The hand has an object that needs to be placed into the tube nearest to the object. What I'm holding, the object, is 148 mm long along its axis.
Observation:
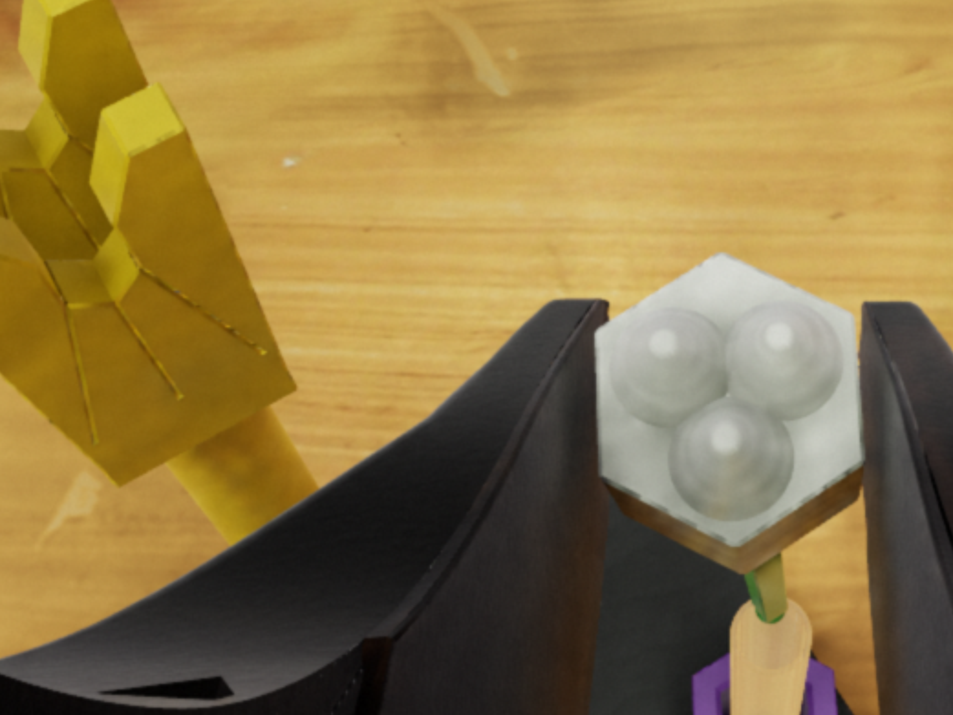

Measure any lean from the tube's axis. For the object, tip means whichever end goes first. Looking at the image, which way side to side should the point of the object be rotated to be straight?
Left
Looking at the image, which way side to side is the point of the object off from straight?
Right
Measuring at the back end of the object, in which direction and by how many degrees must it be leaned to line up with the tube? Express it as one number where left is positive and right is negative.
-2°
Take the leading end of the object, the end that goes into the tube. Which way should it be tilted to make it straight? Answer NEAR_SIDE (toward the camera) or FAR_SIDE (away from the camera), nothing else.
NEAR_SIDE
